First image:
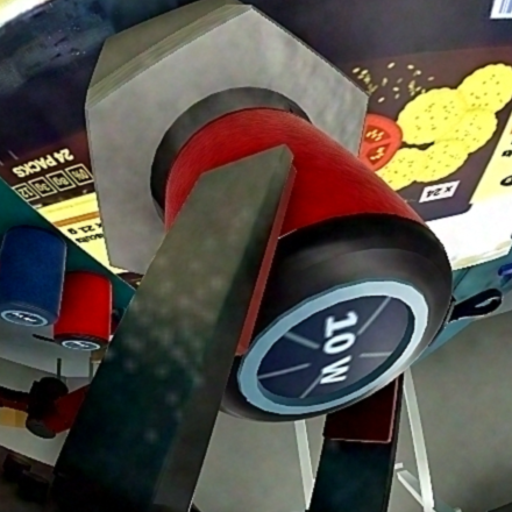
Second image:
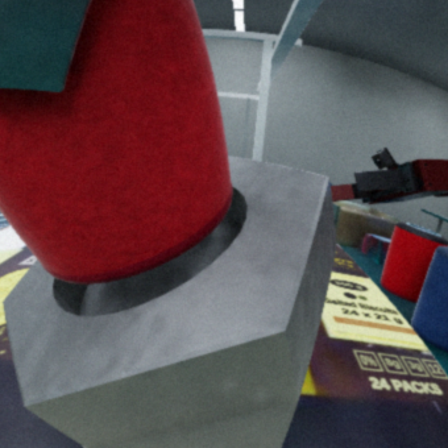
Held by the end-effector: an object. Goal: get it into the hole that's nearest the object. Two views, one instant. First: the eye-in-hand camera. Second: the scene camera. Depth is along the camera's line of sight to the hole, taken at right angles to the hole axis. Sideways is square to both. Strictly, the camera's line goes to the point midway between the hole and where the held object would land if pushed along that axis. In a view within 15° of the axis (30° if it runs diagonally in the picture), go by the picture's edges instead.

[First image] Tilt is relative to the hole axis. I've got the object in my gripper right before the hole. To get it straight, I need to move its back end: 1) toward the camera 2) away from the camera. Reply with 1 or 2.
2
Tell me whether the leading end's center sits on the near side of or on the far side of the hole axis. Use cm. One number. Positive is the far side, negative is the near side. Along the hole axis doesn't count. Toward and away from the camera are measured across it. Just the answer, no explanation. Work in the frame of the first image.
0.5
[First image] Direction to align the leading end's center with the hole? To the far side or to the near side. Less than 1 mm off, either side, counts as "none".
near side
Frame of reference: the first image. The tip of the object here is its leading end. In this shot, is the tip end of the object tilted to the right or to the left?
It's tilted to the right.
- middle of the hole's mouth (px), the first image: (241,176)
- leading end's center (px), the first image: (253,191)
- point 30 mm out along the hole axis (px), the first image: (269,210)
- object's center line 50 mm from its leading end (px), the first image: (290,263)
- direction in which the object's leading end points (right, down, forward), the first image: [-0.27, -0.53, 0.80]
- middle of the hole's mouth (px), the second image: (141,234)
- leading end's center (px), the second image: (132,213)
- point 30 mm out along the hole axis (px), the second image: (102,165)
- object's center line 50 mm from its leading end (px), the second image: (79,88)
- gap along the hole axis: 0.7 cm
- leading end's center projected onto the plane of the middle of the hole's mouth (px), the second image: (140,228)
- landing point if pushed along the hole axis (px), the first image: (247,183)
